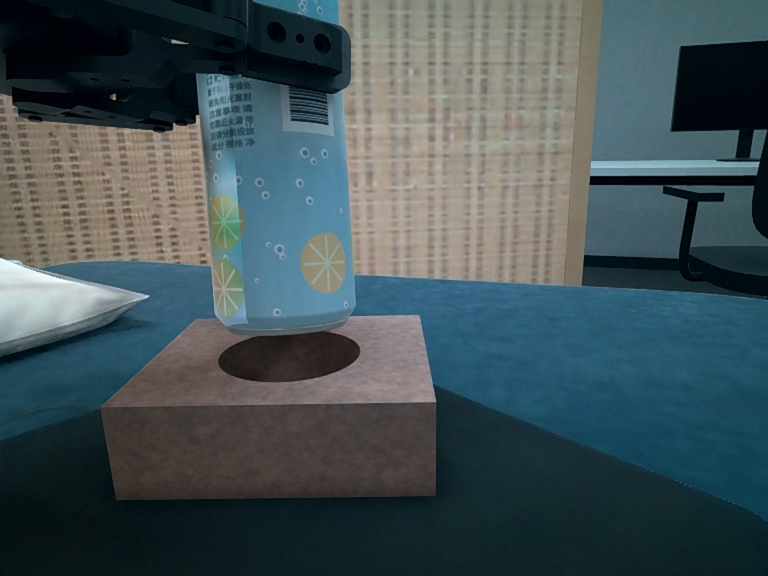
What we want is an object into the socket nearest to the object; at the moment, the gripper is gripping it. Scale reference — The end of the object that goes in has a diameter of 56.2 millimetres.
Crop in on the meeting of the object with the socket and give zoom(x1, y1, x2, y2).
zoom(120, 30, 540, 450)
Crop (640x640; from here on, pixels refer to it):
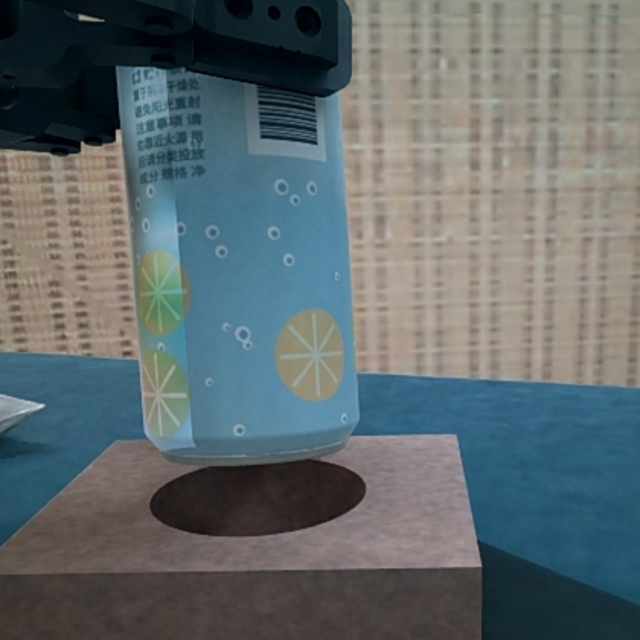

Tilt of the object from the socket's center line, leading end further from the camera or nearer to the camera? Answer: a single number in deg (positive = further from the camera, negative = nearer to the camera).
-10
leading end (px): (256, 451)
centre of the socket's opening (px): (260, 492)
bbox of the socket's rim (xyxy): [149, 457, 366, 537]
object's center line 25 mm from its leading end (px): (250, 357)
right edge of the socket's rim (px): (365, 483)
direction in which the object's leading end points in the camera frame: [0.04, 1.00, 0.08]
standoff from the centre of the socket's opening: 11.7 mm
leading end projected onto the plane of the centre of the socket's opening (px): (258, 492)
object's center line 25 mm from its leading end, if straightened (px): (249, 359)
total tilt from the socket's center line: 10°
